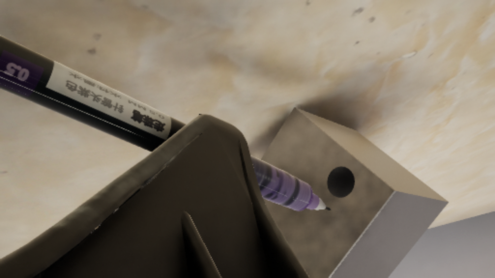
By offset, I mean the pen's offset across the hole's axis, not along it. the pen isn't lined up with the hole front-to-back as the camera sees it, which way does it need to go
forward, toward the camera
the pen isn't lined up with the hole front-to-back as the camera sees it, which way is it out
back, away from the camera
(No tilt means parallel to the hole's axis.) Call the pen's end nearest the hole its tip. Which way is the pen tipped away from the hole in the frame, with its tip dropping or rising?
dropping
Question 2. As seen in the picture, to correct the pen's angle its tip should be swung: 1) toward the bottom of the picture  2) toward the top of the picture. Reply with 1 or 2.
2
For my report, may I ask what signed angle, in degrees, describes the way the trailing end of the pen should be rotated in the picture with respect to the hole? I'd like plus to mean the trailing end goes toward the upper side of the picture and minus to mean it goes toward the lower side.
-11.1°
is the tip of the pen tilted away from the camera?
no
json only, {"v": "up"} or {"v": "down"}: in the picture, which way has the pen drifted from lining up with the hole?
{"v": "down"}
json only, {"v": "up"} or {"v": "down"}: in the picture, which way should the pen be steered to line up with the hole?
{"v": "up"}
